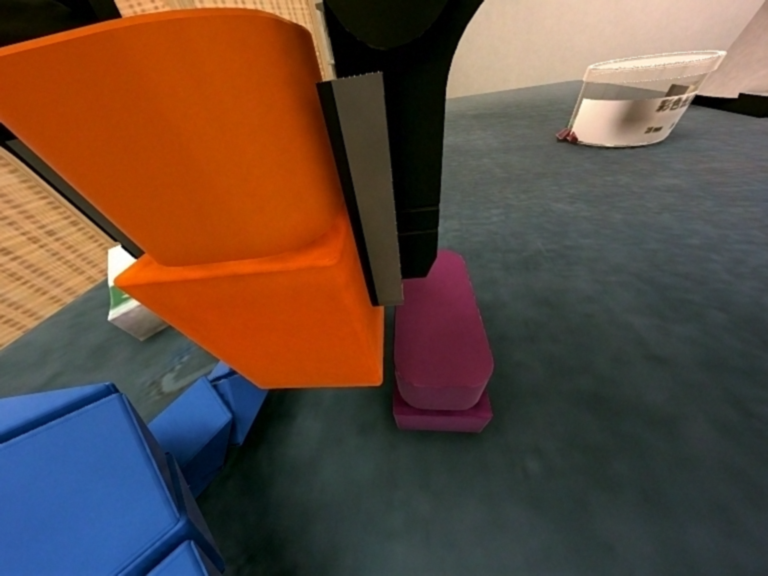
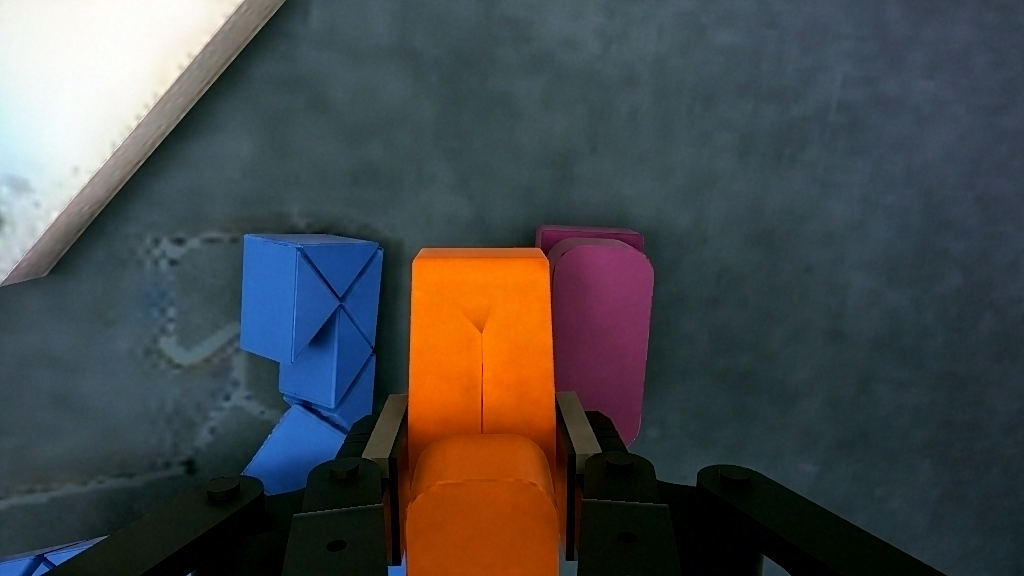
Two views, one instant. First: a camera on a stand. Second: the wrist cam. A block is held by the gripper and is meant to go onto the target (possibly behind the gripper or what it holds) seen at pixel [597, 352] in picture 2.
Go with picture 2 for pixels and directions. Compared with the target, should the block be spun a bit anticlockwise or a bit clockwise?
clockwise

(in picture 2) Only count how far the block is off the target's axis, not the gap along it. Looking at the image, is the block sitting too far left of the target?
Yes
